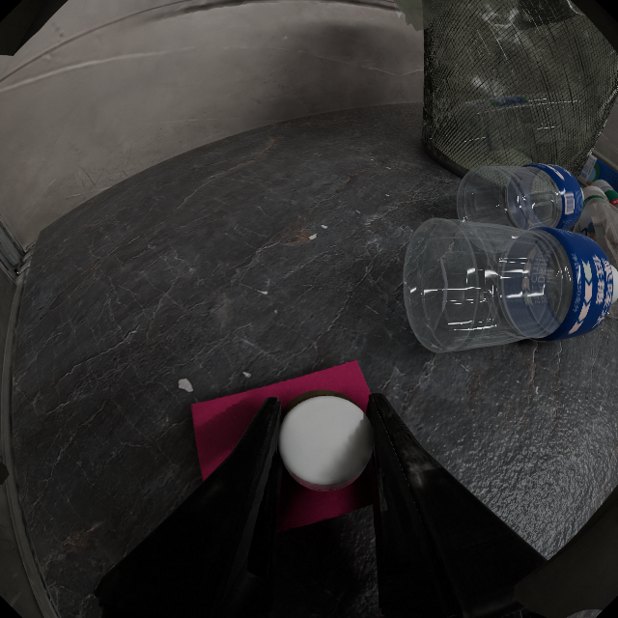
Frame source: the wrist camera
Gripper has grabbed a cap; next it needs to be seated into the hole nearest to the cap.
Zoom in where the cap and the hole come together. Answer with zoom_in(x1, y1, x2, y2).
zoom_in(220, 360, 430, 570)
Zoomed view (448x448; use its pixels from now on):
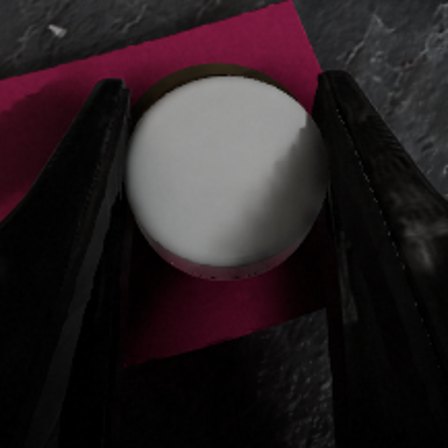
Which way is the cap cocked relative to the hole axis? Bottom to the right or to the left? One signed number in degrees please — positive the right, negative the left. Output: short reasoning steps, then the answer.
Bottom at (225, 192)
10 mm back along its center line: (226, 176)
If it were straight, that would be at (225, 182)
The difference has a component of 0.2 px to the right
At about 6.78 px/mm, that's 0.2 / 6.78 = 0.0 mm
Its top leans asin(0.0 / 10) = 0° that way
So: 0
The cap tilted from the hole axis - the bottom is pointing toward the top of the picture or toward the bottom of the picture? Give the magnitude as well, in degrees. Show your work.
Bottom at (225, 192)
10 mm back along its center line: (226, 176)
If it were straight, that would be at (225, 182)
The difference has a component of 6.4 px toward the top of the picture
At about 6.45 px/mm, that's 6.4 / 6.45 = 1.0 mm
Its top leans asin(1.0 / 10) = 6° that way, so its bottom points toward the bottom of the picture
So: Down, 6 degrees
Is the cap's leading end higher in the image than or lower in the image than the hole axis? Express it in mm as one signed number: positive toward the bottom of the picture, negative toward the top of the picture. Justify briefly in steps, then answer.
Bottom at (225, 192), hole at (216, 155)
Gap along the axis ≈ 7.8 mm
Pushed straight in, it lands at (225, 199)
Its miss has a component of 43.8 px toward the bottom of the picture
Scale that way ≈ 5.41 px/mm
Offset = 43.8 / 5.41 = 8.1 mm
So: 8.1
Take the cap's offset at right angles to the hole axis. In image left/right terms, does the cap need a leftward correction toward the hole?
Yes
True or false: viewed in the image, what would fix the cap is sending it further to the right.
False
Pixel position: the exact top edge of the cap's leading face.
(223, 110)
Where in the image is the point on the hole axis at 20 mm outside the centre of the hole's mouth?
(215, 128)
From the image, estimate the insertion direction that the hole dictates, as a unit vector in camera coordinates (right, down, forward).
[0.05, 0.60, 0.80]
